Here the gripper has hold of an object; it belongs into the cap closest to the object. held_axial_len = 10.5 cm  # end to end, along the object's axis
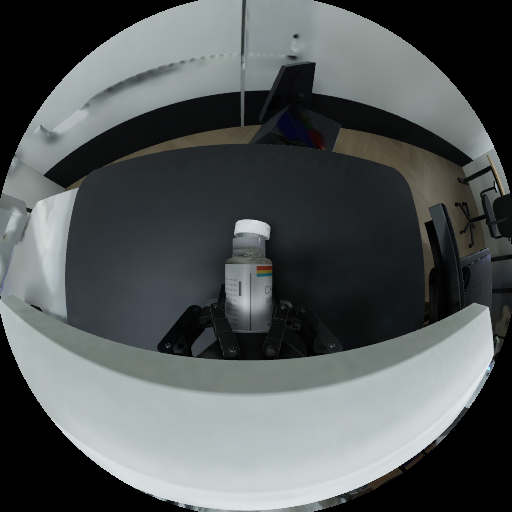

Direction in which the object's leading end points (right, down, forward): [0.01, -1.00, 0.04]
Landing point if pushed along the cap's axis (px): x=249, y=235
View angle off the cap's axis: 77°
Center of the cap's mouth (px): x=251, y=237
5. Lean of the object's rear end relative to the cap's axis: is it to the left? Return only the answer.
No
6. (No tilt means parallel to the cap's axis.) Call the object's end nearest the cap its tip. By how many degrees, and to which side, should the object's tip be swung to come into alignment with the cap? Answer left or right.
7 degrees, right
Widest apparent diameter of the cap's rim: 31 px
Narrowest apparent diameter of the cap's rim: 7 px
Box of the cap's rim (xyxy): [236, 232, 267, 240]
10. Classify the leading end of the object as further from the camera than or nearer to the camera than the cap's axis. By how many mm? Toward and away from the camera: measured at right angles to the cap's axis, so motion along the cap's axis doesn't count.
Can't tell exactly from this view: somewhere between 12 mm nearer and 9 mm further. I'd look again from closer, or from another side.
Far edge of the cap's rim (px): x=251, y=240
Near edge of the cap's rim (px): x=252, y=233
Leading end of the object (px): x=249, y=239
